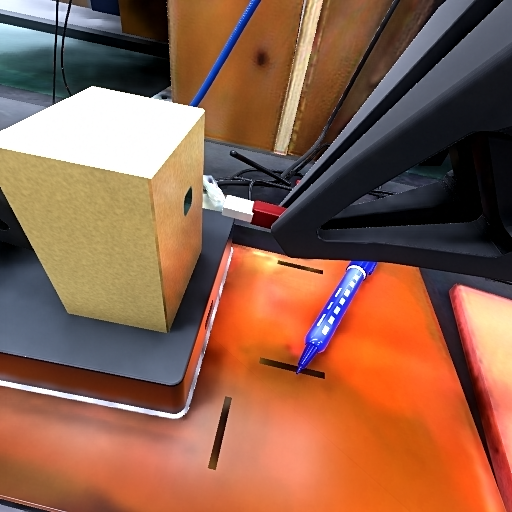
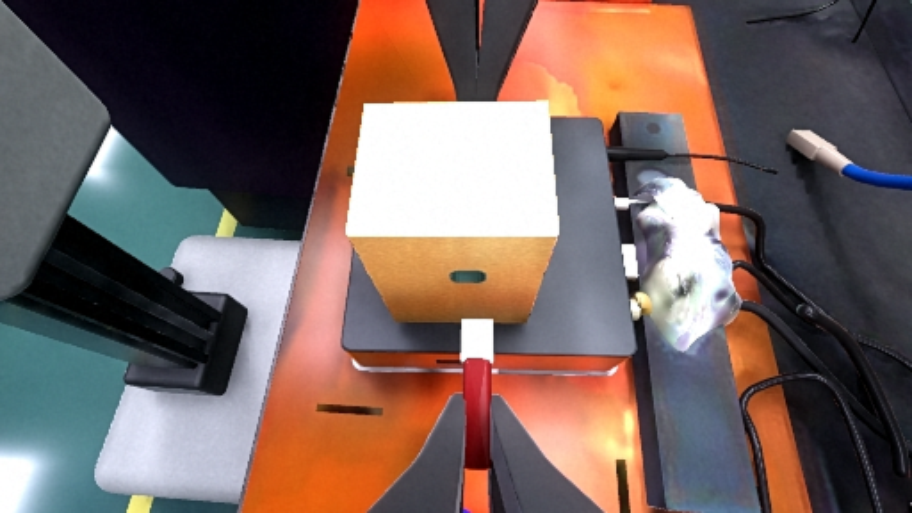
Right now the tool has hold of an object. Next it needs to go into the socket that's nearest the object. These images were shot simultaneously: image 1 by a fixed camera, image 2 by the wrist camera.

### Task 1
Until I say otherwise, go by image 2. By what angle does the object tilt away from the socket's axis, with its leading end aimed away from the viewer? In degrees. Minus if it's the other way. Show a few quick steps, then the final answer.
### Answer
If it were straight, the object would be seen about 73° from end-on
It's seen about 77° from end-on
Its rear end leans 77 - 73 = 4° away from the viewer, so its leading end points toward the viewer
Answer: -4

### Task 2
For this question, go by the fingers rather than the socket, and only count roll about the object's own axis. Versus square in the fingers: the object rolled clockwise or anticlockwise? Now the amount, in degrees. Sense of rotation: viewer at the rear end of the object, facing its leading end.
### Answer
1° anticlockwise

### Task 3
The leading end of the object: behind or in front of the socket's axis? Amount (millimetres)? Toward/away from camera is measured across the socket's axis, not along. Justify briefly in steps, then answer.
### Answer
Image 2: leading end at (477, 321), socket at (468, 276)
Image 1: leading end at (224, 204), socket at (188, 201)
Let g be the gap along the axis, d the offset away from image 2's camera, and s the offset to the right in image 2
s ≈ 2.4 mm
In image 2 it looks 11.2 mm out along the axis: 0.92 g + 0.38 d = 11.2
In image 1 it looks -1.3 mm across the axis (down is positive): 0.81 d - 0.59 s = -1.3
Solving: g = 12.1 mm, d = 0.1 mm
Answer: 0.1 mm behind

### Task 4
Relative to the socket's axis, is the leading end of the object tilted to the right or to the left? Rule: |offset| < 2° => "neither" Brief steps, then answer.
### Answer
Leading end at (477, 321)
30 mm back along its center line: (476, 450)
If it were straight, that would be at (476, 450)
The difference has a component of 0.1 px to the right
At about 4.41 px/mm, that's 0.1 / 4.41 = 0.0 mm
Its rear end leans asin(0.0 / 30) = 0° that way
Answer: neither

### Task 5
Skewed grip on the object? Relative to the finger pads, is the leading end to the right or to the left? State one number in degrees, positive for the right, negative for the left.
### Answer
0

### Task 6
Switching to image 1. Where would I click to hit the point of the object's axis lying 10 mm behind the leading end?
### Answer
(252, 211)

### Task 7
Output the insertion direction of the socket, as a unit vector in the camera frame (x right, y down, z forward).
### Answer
[-0.98, -0.20, -0.01]

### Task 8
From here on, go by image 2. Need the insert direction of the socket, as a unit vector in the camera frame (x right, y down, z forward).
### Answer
[0.02, -0.90, 0.43]

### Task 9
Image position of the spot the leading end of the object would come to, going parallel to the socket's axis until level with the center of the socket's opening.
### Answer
(477, 277)

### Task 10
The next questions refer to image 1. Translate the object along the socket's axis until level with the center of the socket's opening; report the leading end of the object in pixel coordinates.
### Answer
(190, 197)
